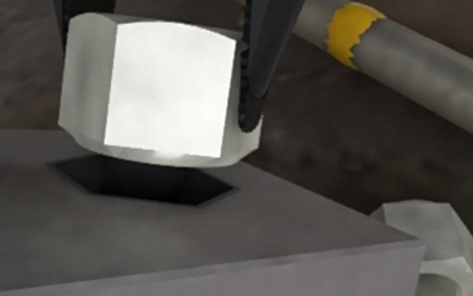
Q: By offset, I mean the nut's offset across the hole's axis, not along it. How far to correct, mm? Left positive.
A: 1.1 mm
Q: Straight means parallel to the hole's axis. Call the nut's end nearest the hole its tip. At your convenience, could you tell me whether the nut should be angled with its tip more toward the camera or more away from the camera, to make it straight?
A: Away
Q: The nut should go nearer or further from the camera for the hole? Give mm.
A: Further, 8.3 mm.
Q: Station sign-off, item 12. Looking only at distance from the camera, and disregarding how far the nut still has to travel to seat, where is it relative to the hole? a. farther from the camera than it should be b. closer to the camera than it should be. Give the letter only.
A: b
